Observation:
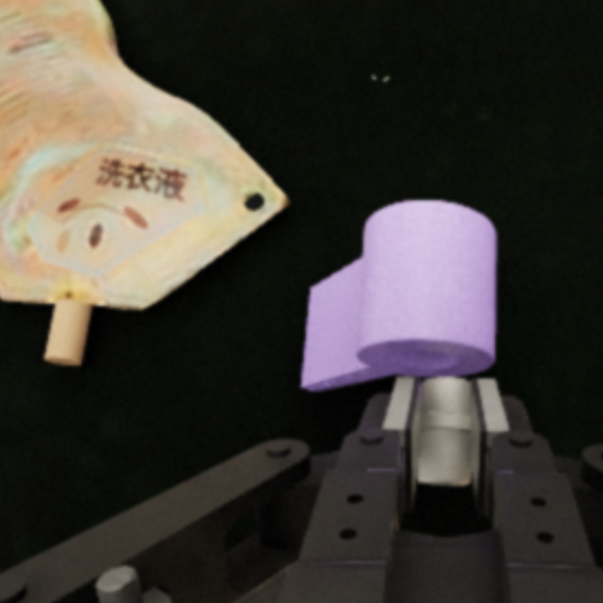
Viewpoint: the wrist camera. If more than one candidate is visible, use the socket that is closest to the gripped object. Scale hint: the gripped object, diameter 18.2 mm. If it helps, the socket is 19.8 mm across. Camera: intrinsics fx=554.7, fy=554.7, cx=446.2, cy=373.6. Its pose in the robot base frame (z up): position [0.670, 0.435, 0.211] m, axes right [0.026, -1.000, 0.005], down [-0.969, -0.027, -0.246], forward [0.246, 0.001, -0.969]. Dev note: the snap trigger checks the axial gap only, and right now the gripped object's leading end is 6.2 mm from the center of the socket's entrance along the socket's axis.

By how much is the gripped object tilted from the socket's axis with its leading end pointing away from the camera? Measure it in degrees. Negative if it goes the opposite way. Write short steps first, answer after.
If it were straight, the gripped object would be seen about 77° from end-on
It's seen about 76° from end-on
Its back end leans 77 - 76 = 1° toward the camera, so its leading end points away from the camera
So: 1
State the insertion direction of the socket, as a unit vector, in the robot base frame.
[1.00, 0.00, 0.00]
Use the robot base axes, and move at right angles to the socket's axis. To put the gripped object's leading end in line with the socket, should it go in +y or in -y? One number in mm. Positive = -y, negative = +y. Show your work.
Move right ≈ -6.7 mm, along [0.00, -1.00, -0.02]
Move away from the camera ≈ -1.7 mm, along [0.00, 0.02, -1.00]
y: -6.7 × -1.0 + -1.7 × 0.02 = 6.7 mm
So: -6.7
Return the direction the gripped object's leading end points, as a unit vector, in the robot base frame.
[1.00, 0.00, -0.01]
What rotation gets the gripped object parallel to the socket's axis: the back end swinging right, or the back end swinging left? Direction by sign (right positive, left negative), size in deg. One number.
0
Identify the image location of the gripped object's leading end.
(447, 382)
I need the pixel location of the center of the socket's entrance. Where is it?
(425, 360)
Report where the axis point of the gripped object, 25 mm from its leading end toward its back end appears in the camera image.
(444, 466)
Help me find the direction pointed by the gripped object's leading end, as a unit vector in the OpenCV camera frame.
[0.03, -0.96, 0.26]
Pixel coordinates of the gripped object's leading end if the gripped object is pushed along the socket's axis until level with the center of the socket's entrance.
(447, 362)
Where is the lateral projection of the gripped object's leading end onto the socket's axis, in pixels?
(424, 380)
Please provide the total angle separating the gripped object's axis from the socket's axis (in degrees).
1°
